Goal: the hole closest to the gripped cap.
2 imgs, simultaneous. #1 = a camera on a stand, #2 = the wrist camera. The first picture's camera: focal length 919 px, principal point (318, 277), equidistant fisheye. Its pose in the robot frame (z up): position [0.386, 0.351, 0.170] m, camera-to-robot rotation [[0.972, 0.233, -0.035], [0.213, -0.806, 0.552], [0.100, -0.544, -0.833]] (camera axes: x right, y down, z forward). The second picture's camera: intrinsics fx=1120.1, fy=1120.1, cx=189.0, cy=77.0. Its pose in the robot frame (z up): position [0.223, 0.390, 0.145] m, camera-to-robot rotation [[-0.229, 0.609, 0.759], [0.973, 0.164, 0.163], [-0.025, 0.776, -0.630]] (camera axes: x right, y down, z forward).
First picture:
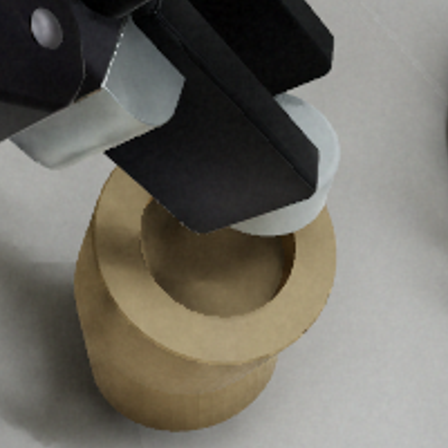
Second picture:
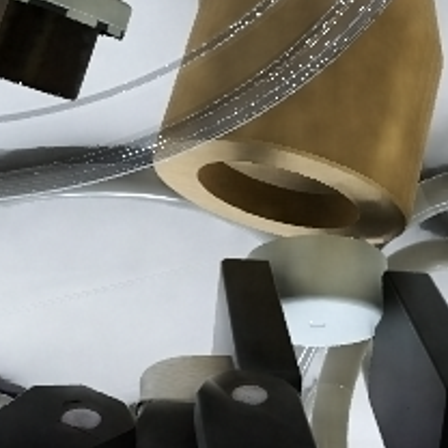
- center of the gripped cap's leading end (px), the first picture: (259, 179)
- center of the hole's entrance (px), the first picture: (219, 238)
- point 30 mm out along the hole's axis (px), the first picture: (276, 165)
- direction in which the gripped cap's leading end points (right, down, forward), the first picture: [-0.23, 0.53, 0.82]
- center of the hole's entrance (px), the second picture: (277, 196)
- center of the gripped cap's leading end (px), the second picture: (315, 262)
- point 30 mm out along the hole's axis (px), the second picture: (226, 386)
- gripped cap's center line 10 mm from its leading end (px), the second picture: (317, 324)
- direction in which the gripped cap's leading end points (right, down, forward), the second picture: [0.03, -0.85, 0.52]
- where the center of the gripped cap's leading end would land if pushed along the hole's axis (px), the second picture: (326, 217)
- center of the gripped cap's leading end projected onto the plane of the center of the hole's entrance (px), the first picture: (246, 196)
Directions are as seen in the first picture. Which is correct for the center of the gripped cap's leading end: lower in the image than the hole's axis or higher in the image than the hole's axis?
higher
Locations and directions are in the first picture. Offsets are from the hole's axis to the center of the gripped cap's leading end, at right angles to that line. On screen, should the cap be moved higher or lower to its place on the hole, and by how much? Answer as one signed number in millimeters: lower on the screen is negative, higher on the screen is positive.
-8.0 mm
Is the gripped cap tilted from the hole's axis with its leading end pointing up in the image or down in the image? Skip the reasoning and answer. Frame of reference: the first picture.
down
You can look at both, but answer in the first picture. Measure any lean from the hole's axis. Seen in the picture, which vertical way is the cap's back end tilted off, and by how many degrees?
Up, 14.4°
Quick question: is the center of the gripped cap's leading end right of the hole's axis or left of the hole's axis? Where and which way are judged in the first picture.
right
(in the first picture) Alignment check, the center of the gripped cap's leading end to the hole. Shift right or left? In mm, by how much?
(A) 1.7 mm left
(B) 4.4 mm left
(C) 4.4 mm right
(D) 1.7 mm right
B
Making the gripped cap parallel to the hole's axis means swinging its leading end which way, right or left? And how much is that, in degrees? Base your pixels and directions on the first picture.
left, 6.6 deg
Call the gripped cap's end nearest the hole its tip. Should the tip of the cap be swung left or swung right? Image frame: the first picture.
It should be swung left.
